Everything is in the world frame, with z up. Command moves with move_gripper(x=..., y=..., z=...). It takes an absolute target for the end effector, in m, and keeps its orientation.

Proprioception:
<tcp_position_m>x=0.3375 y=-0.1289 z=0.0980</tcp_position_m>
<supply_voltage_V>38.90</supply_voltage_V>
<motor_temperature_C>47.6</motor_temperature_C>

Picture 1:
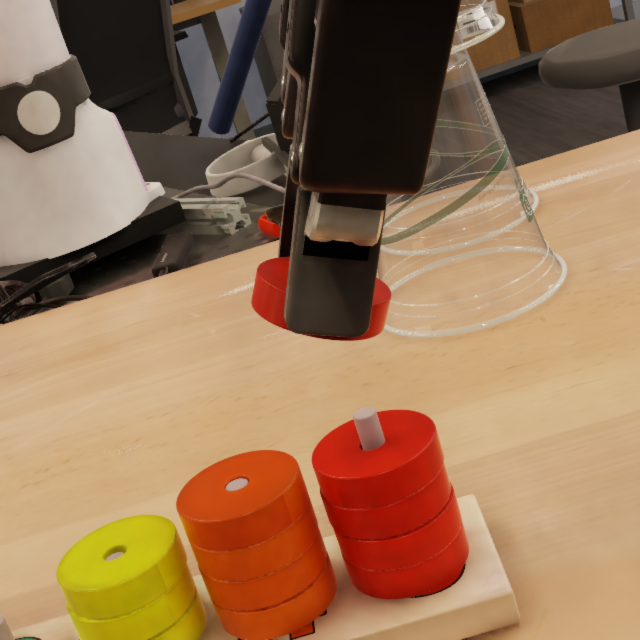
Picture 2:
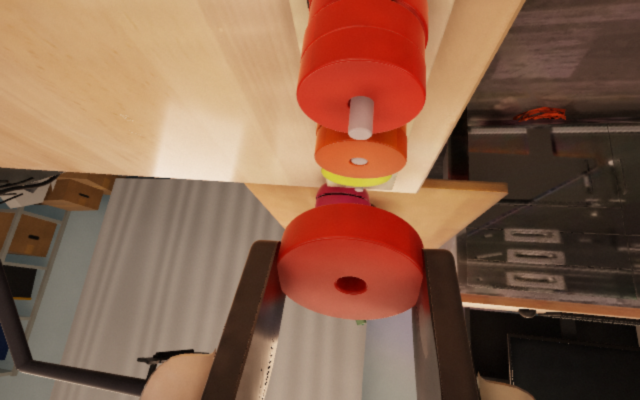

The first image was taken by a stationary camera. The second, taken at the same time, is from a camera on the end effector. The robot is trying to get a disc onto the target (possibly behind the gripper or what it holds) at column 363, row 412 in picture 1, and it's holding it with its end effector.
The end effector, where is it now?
x=0.3375 y=-0.1289 z=0.0980
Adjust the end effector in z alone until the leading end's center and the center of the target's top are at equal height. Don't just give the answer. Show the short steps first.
Now at x=0.3375 y=-0.1289 z=0.0980
Move by x=0.0000 y=0.0000 z=-0.0321
x: 0.3375 + 0.0000 = 0.3375
y: -0.1289 + 0.0000 = -0.1289
z: 0.0980 - 0.0321 = 0.0659
Final answer: move_gripper(x=0.3375, y=-0.1289, z=0.0659)
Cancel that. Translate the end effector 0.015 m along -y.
move_gripper(x=0.3375, y=-0.1439, z=0.0980)
